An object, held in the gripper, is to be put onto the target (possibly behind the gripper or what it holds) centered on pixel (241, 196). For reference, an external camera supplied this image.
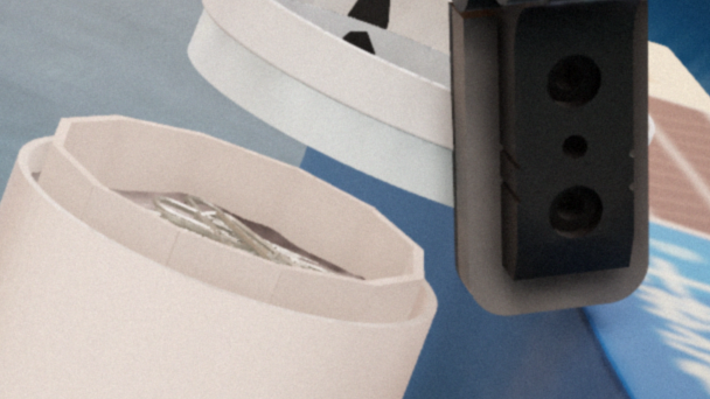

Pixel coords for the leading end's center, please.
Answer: (397, 133)
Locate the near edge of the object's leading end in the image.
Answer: (383, 181)
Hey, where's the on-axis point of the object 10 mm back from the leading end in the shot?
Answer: (428, 61)
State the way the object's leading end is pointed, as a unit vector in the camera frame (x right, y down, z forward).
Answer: [-0.37, 0.89, 0.25]
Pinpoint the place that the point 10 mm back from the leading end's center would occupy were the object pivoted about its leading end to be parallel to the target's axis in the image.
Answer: (425, 60)
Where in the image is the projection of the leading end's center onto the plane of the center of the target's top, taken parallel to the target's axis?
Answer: (359, 232)
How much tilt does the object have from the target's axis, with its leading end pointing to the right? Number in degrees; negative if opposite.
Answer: -2
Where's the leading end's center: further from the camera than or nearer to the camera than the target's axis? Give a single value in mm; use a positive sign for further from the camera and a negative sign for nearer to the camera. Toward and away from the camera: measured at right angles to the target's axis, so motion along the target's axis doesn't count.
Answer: 4.6
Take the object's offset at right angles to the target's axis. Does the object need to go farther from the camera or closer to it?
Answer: Closer to the camera, by 4.6 mm.
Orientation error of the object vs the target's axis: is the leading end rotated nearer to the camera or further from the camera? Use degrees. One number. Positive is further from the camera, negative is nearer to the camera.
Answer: -1
